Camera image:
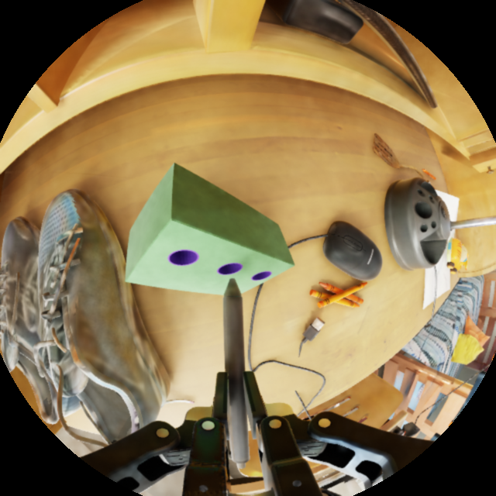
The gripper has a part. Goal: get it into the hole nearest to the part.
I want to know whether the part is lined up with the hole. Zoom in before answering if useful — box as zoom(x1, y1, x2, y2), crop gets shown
zoom(170, 240, 280, 350)
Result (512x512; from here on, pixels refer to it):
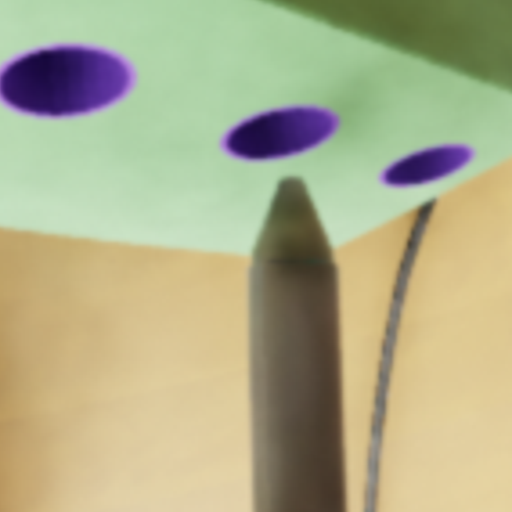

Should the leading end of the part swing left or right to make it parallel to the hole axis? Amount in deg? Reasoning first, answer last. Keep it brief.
Leading end at (291,176)
30 mm back along its center line: (296,400)
If it were straight, that would be at (344,393)
The difference has a component of 48.7 px left
At about 7.94 px/mm, that's 48.7 / 7.94 = 6.1 mm
Its rear end leans asin(6.1 / 30) = 12° that way, so its leading end points right
Answer: 12° left

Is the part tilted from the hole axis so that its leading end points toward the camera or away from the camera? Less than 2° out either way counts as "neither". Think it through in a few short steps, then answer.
If it were straight, the part would be seen about 69° from end-on
It's seen about 78° from end-on
Its rear end leans 78 - 69 = 9° away from the camera, so its leading end points toward the camera
Answer: toward

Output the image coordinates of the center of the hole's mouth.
(280,134)

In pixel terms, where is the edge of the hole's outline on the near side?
(274,111)

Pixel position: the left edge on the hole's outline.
(226,146)

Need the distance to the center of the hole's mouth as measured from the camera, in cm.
11.9 cm

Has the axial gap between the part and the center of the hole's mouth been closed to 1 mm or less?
no

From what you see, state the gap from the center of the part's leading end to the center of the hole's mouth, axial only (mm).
6.5

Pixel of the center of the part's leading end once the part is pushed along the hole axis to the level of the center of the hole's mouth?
(281,133)
